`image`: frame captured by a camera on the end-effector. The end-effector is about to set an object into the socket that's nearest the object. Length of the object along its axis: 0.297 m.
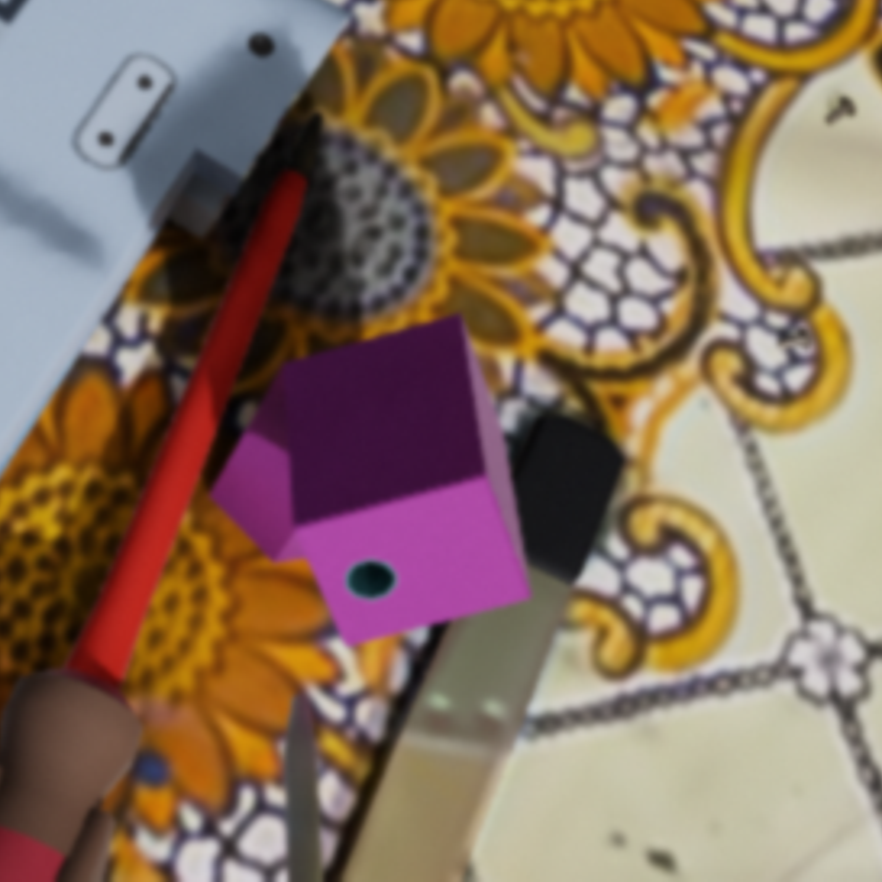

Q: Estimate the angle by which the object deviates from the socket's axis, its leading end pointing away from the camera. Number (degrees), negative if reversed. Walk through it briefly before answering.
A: If it were straight, the object would be seen about 44° from end-on
It's seen about 34° from end-on
Its rear end leans 44 - 34 = 10° towards the camera, so its leading end points away from the camera
Answer: 10
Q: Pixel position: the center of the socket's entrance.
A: (370, 579)
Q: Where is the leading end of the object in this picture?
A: (299, 695)
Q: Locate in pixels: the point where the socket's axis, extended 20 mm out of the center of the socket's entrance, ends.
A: (381, 692)
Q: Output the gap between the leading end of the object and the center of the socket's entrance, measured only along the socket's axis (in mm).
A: 19.9
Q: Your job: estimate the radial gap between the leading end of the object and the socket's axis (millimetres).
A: 9.8
